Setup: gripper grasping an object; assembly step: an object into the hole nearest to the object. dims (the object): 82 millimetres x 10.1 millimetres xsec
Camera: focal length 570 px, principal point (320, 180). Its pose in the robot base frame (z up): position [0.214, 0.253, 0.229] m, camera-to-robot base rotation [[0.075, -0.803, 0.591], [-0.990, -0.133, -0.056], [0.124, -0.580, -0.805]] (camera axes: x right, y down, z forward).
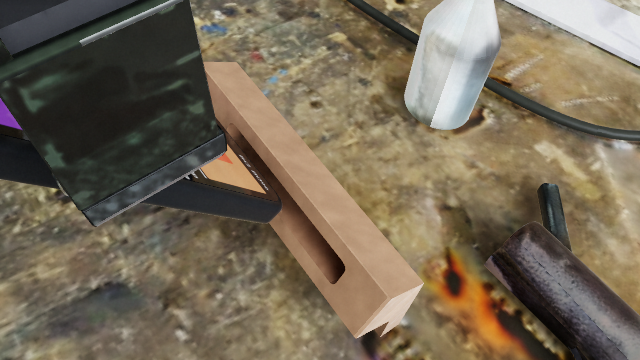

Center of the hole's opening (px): (279, 198)
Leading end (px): (230, 150)
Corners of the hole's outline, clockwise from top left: (231, 120), (347, 267), (333, 286), (221, 140)
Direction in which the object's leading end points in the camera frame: [0.42, 0.15, 0.89]
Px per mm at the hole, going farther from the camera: 1.7
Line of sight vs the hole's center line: 48°
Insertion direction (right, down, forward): [0.67, -0.13, 0.73]
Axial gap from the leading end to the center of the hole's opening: 3.7 mm
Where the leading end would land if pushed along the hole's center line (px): (236, 149)
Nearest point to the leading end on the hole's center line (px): (272, 199)
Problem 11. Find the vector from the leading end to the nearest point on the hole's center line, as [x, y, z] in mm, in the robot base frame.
[-23.4, -20.9, 1.8]
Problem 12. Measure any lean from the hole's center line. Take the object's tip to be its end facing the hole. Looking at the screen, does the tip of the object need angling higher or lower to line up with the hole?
Higher
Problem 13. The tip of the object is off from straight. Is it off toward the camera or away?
away
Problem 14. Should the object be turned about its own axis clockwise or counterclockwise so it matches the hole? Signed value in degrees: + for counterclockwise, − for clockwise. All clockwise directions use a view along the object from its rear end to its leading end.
0
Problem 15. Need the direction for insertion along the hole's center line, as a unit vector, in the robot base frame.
[0.59, -0.69, -0.42]
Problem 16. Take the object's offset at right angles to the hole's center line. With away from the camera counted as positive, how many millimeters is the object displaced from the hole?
21.5 mm
